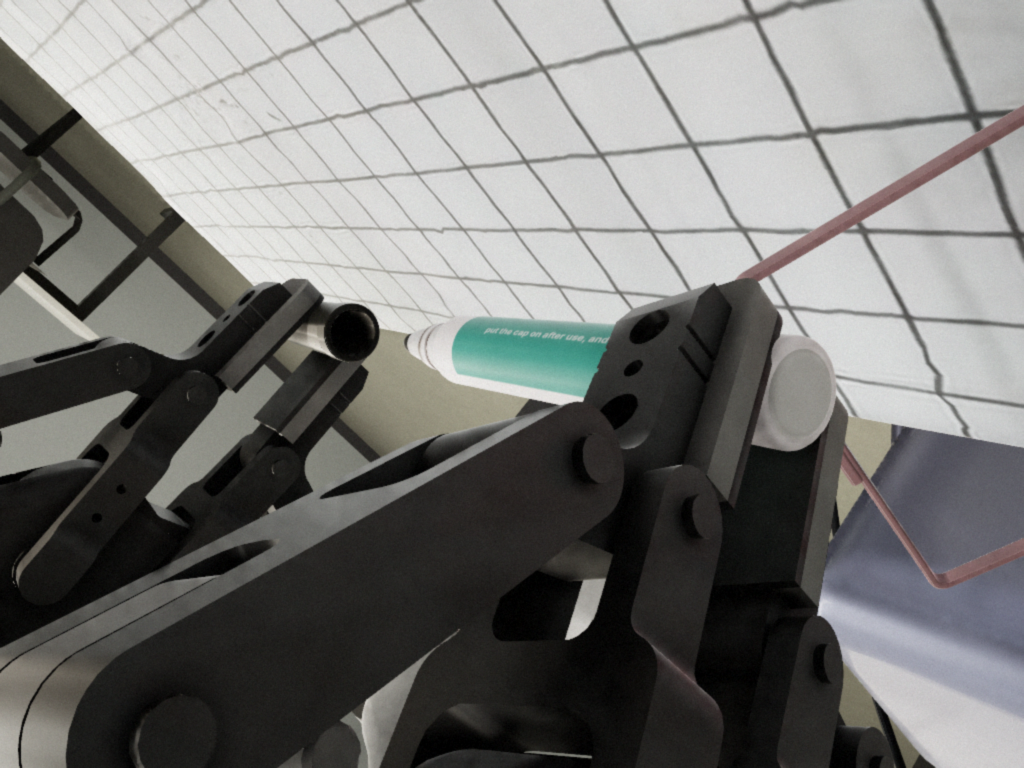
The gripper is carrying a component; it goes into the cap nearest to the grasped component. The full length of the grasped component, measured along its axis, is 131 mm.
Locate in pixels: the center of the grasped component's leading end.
x=405, y=342
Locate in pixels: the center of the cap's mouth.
x=353, y=333
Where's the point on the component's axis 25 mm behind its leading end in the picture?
x=450, y=347
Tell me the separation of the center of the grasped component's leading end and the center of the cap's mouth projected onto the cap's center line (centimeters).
1.69
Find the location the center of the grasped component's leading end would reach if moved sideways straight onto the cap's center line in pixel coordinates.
x=378, y=338
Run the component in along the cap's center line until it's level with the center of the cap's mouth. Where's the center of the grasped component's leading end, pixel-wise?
x=379, y=336
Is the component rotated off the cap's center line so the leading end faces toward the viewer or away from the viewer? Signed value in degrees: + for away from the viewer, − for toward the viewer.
0
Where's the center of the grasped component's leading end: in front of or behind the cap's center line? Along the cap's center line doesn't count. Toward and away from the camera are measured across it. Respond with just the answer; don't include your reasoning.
Behind
